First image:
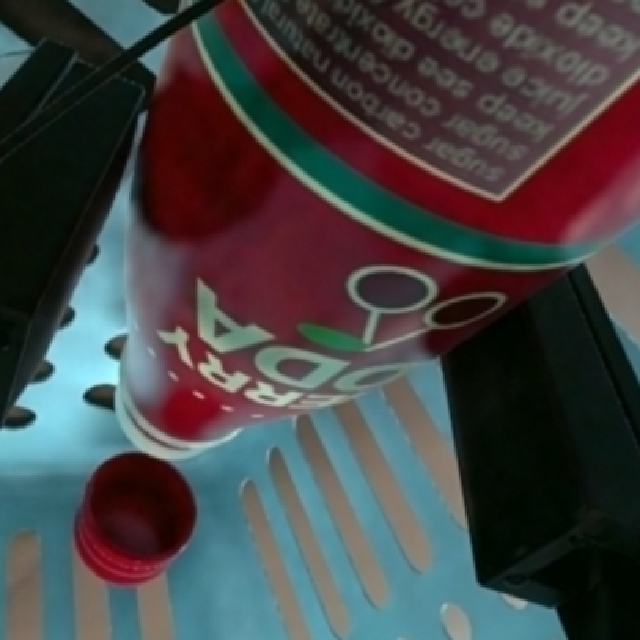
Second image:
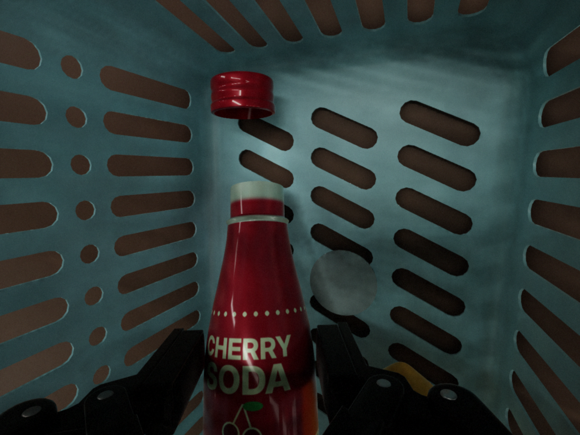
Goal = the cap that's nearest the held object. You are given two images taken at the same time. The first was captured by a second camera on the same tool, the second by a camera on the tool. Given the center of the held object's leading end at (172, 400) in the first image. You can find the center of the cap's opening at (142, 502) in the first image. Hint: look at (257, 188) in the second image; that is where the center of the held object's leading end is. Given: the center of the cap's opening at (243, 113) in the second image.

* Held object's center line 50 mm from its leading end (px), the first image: (235, 314)
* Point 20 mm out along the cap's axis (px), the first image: (164, 463)
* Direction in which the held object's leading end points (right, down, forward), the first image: [-0.32, 0.53, 0.78]
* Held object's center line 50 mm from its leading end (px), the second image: (258, 282)
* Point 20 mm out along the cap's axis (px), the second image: (245, 153)
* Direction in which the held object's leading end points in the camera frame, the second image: [-0.04, -0.98, 0.18]
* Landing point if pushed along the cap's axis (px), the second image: (254, 115)
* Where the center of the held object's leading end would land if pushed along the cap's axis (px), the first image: (129, 482)

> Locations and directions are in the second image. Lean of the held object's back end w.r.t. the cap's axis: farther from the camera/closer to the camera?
Closer

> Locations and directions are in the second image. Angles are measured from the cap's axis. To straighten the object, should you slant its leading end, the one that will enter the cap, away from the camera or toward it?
toward

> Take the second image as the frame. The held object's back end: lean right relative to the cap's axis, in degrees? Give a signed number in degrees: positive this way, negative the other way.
-1

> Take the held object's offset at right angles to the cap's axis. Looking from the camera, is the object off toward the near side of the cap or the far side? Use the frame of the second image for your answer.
Far side
